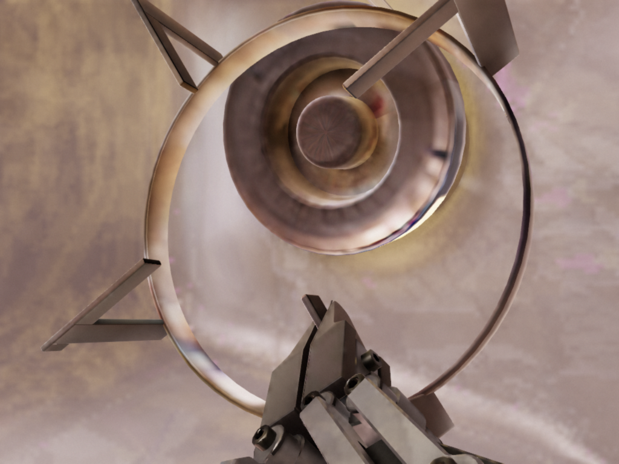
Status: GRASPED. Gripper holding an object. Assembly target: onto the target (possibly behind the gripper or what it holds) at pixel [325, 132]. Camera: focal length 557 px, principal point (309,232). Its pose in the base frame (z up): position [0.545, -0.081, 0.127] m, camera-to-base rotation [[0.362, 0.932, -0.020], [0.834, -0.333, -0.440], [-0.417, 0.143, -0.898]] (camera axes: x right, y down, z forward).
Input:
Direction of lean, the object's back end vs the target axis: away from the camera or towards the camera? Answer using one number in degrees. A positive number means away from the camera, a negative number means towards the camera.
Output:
1
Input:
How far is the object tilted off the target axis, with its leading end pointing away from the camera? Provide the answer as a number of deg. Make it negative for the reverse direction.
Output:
-1
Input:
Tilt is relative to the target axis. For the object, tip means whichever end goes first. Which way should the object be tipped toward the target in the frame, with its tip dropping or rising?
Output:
rising
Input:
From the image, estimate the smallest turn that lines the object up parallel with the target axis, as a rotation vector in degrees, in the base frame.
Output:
[3, 16, 0]
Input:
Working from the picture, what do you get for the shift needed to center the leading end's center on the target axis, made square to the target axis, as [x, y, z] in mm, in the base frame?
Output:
[-44.2, -6.2, 0.0]
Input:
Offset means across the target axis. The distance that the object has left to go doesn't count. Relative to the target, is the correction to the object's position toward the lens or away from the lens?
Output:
Away from the lens
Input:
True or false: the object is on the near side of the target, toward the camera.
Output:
True
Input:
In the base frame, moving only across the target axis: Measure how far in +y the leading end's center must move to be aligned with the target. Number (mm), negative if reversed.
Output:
-6.2
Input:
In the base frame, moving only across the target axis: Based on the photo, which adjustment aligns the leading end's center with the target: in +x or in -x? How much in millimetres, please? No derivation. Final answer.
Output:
44.2 mm -x
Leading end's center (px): (319,213)
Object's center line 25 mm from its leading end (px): (293,202)
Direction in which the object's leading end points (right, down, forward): [0.45, 0.14, 0.88]
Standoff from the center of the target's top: 61.8 mm
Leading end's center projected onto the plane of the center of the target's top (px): (363,200)
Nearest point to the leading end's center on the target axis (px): (274,129)
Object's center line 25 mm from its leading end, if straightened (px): (295,219)
